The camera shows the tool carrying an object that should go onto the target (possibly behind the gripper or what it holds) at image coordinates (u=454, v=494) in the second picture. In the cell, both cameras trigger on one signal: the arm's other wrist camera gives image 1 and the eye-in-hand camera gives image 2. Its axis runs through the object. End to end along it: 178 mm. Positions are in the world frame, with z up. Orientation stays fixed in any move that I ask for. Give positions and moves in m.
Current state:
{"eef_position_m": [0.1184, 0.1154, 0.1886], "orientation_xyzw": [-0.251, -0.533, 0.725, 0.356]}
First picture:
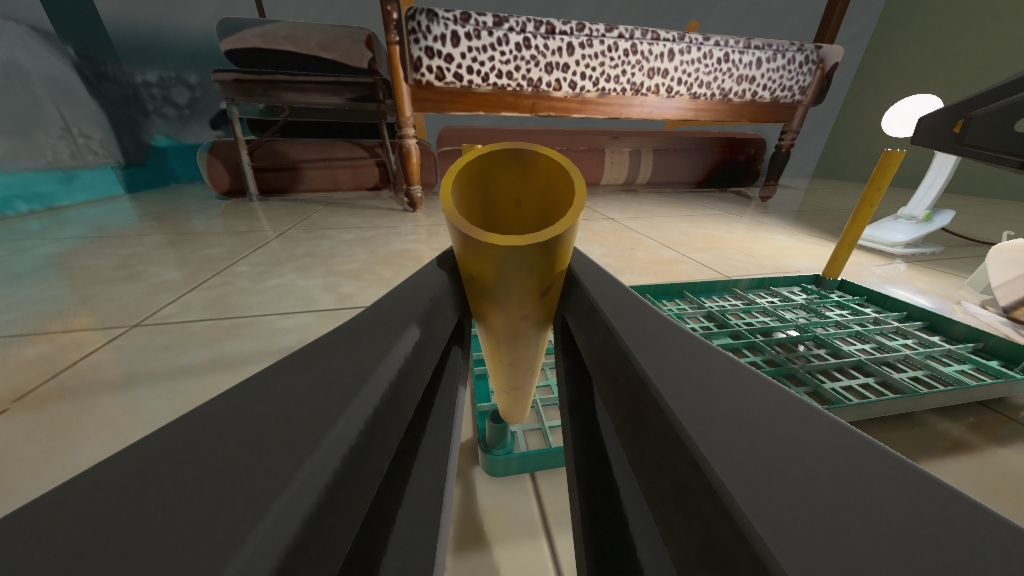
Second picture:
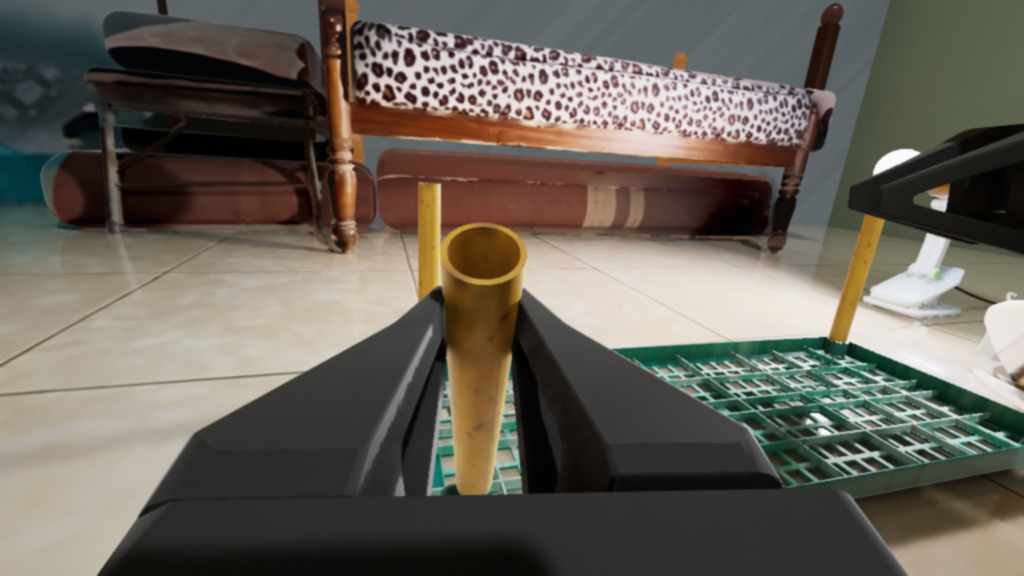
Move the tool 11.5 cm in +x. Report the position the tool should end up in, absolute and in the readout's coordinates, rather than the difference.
[0.2334, 0.1154, 0.1886]
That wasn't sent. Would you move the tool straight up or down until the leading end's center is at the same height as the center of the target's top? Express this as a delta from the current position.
[0.0000, 0.0000, -0.0096]
